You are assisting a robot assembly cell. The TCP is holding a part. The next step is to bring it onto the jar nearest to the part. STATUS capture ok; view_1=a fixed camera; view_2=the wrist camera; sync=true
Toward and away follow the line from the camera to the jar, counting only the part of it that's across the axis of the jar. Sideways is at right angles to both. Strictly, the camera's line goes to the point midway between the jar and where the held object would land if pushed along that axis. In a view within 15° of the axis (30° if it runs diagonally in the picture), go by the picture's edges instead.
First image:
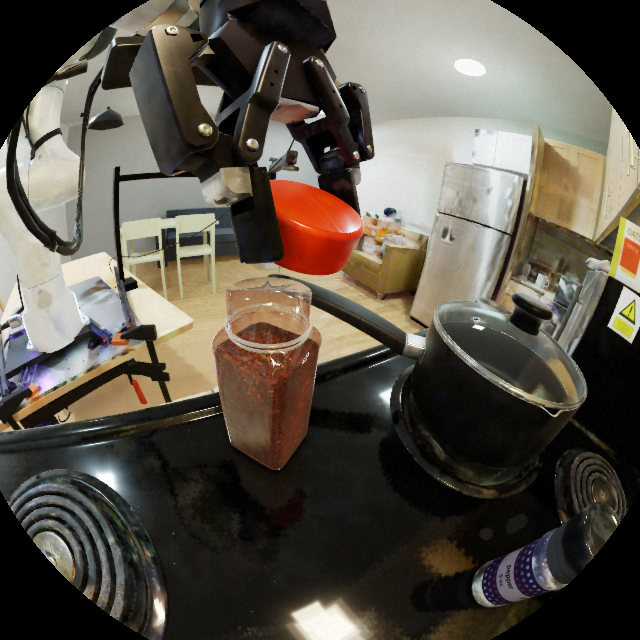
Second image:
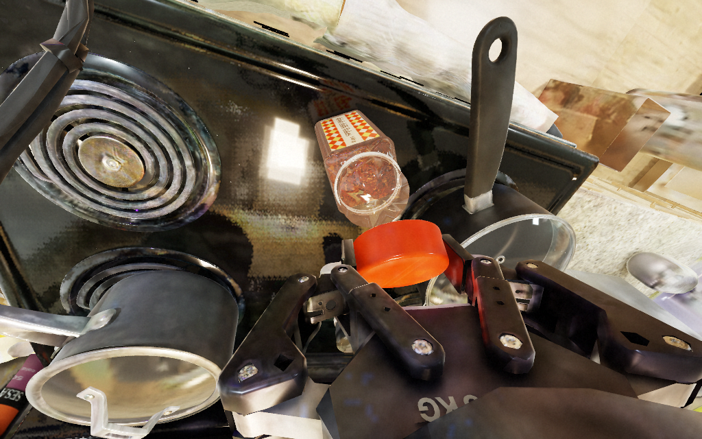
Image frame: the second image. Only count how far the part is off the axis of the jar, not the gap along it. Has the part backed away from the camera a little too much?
Yes

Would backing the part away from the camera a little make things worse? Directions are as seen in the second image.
Yes

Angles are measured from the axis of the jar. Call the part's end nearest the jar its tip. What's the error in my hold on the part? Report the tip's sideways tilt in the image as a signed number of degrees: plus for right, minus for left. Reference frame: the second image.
14.2°

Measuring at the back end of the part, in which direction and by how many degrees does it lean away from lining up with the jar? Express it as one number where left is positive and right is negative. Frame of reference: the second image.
+14.2°

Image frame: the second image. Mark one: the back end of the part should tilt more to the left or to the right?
right

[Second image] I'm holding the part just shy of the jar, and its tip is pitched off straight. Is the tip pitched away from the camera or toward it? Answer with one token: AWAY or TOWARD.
TOWARD

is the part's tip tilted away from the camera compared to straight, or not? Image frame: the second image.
no
